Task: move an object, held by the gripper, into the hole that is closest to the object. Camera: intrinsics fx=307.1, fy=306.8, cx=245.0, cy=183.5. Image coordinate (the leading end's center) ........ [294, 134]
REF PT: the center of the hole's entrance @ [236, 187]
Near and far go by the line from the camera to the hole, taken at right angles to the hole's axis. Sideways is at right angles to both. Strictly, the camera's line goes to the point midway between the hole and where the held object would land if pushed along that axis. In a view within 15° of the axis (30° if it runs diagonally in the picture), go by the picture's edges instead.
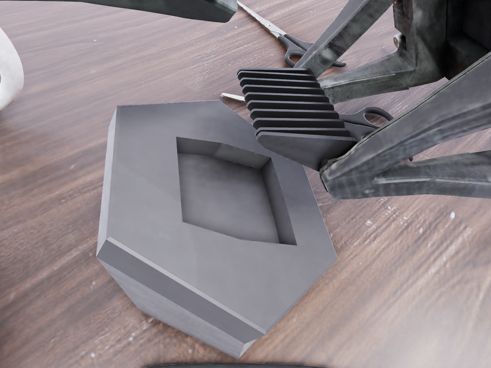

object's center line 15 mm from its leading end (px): [321, 106]
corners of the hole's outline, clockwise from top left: [175, 129], [271, 157], [298, 245], [183, 233]
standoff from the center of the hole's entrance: 37.4 mm
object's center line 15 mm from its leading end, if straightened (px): [320, 107]
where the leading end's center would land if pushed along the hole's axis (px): [244, 186]
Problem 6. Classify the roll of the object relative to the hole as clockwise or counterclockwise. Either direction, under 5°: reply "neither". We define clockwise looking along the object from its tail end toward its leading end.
neither
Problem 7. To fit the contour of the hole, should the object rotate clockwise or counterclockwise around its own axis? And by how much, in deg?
counterclockwise, 3°
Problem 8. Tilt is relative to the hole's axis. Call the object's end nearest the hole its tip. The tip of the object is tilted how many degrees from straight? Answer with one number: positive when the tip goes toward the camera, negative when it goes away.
+7°
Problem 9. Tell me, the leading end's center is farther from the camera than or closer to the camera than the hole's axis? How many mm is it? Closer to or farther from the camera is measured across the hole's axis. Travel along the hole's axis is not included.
farther, 4.4 mm
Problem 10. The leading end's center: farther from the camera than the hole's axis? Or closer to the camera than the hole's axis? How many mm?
farther, 4.4 mm
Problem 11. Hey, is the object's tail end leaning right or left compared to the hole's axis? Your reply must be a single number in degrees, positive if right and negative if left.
1
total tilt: 7°
